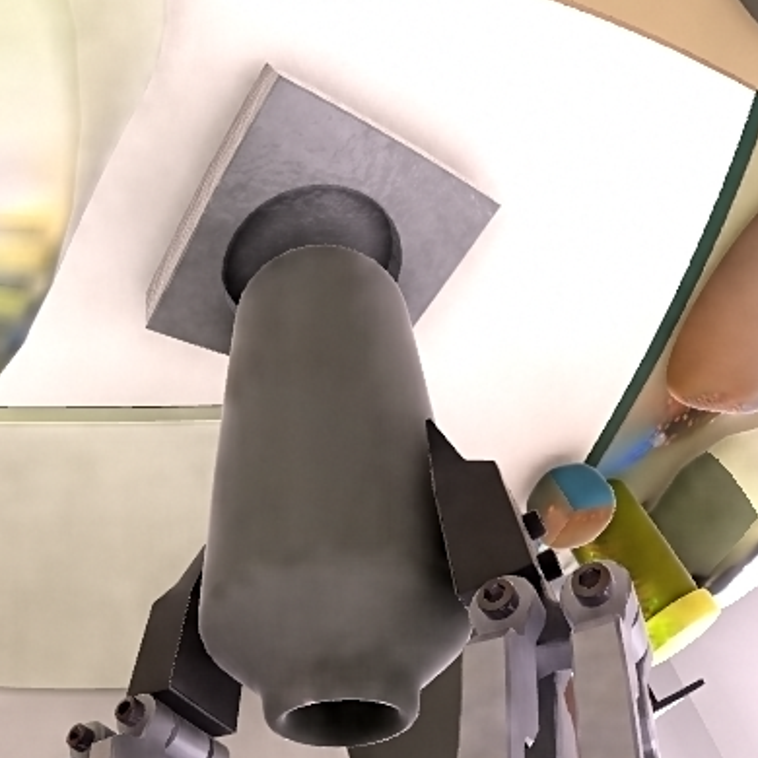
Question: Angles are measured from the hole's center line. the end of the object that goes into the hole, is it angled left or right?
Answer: right
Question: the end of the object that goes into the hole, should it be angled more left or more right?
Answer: left
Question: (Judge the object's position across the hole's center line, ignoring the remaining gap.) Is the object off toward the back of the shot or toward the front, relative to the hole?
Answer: Toward the back
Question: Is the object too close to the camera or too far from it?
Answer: Too far
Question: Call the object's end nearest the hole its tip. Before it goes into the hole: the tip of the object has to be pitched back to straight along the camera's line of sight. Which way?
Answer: Toward the lens
